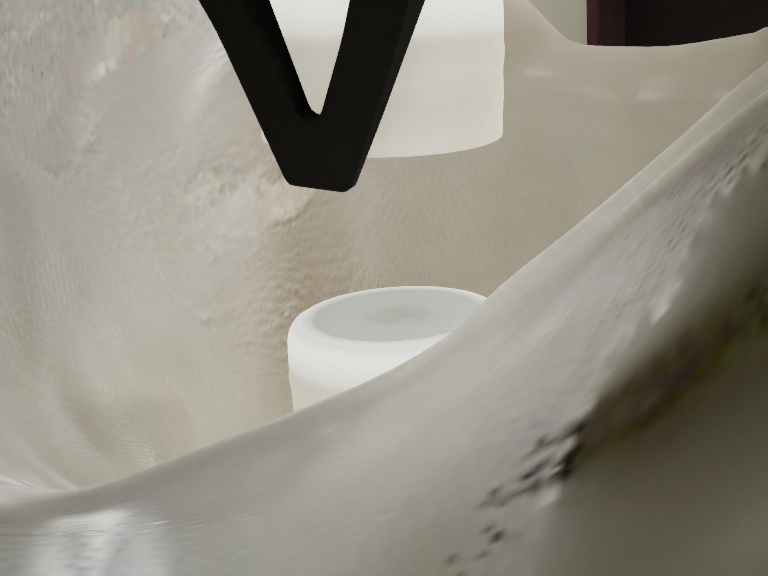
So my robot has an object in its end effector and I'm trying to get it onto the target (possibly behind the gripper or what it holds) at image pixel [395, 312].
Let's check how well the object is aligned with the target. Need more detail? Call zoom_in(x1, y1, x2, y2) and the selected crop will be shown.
zoom_in(210, 0, 620, 410)
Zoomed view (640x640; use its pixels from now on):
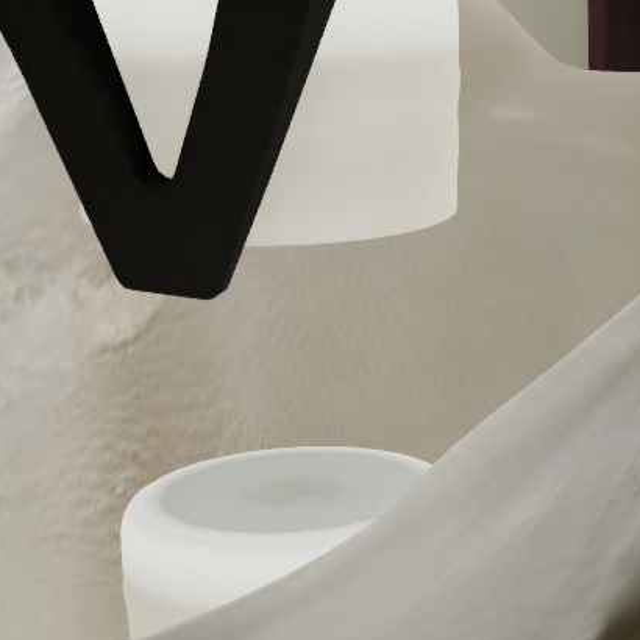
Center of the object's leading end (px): [268, 207]
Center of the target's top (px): [289, 487]
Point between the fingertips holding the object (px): [248, 247]
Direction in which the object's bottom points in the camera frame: [0.02, 0.94, 0.34]
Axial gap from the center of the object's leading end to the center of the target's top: 42 mm
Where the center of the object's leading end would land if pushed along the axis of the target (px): [289, 487]

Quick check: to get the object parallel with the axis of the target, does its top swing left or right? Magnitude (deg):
Left, 3°

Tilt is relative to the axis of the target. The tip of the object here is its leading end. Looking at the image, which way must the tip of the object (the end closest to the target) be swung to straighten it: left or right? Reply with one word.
right

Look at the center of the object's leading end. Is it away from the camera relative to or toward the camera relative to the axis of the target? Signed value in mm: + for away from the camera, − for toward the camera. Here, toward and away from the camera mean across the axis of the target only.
0

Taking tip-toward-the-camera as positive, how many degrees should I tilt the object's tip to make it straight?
3 degrees
